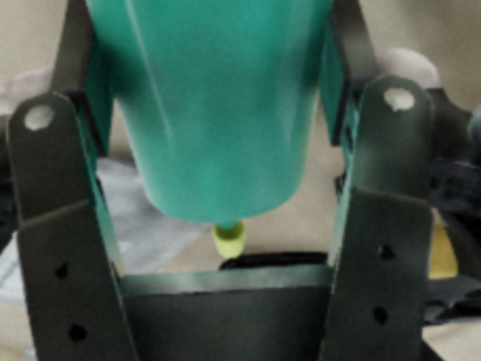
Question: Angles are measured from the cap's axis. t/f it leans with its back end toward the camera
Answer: true

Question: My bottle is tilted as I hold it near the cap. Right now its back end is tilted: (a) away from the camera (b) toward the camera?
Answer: b

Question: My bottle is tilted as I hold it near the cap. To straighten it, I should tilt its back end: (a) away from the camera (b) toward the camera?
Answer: a

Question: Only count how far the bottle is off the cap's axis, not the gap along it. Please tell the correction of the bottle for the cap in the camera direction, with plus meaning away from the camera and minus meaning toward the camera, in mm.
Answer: +4 mm
